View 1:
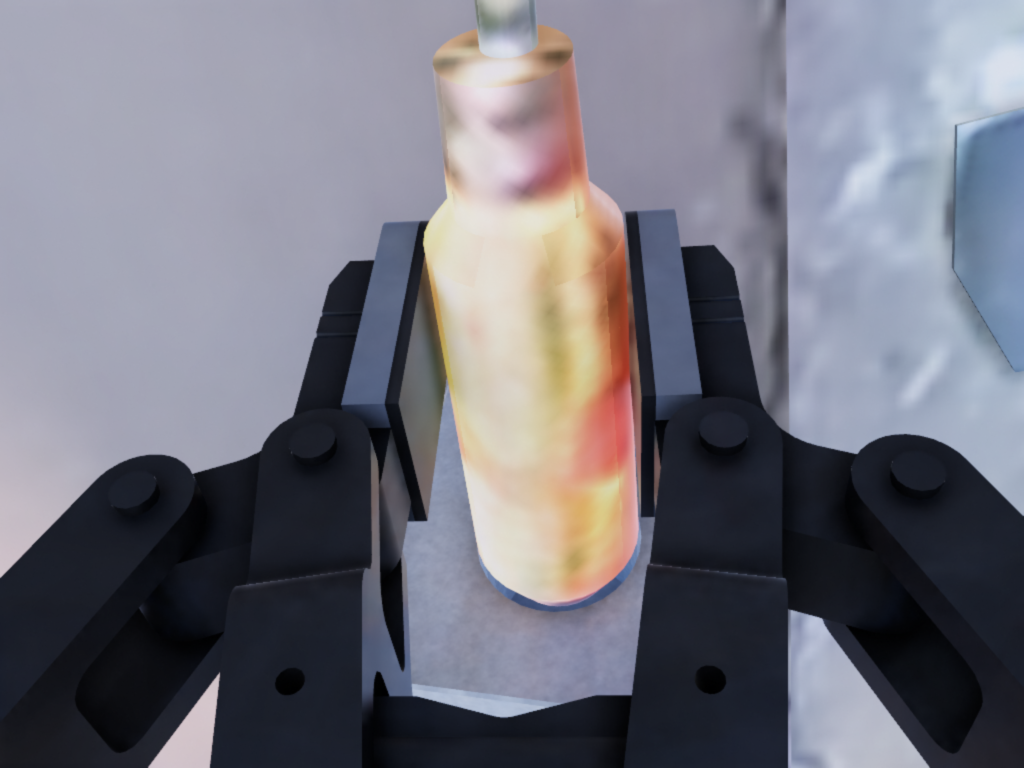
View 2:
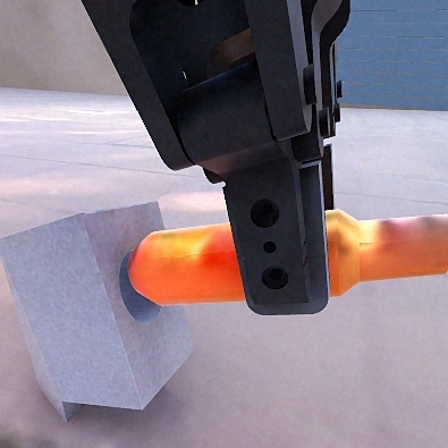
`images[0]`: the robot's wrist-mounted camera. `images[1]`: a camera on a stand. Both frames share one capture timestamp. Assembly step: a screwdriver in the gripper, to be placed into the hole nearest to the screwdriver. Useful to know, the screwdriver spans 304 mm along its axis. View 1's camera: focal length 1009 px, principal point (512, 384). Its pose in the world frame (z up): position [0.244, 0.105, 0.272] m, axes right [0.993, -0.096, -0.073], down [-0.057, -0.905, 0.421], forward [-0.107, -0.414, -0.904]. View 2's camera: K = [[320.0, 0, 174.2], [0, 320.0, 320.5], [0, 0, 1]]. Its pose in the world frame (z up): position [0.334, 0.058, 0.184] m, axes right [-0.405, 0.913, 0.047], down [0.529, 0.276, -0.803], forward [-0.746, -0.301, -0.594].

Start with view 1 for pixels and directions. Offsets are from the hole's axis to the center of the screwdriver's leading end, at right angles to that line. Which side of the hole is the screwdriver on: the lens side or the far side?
the lens side

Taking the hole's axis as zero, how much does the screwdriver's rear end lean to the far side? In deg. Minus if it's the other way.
4

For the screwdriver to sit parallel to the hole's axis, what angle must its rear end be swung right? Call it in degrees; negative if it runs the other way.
-2
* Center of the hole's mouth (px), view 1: (558, 536)
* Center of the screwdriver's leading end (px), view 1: (560, 562)
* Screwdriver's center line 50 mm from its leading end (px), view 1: (538, 353)
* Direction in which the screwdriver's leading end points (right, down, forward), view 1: [0.10, 0.73, 0.68]
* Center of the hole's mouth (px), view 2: (143, 286)
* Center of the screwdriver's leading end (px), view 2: (140, 270)
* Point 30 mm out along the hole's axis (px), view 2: (208, 277)
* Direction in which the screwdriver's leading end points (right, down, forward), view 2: [-0.87, -0.02, 0.49]
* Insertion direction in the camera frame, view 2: [-0.86, 0.05, 0.51]
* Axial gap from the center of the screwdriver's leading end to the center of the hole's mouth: 0.0022 m
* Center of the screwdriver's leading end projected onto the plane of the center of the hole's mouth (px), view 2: (136, 271)
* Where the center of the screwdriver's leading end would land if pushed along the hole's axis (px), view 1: (561, 569)

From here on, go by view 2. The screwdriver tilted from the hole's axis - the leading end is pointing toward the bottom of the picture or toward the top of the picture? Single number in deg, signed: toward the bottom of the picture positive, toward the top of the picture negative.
-4

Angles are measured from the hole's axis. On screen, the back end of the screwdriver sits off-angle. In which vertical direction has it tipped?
Down
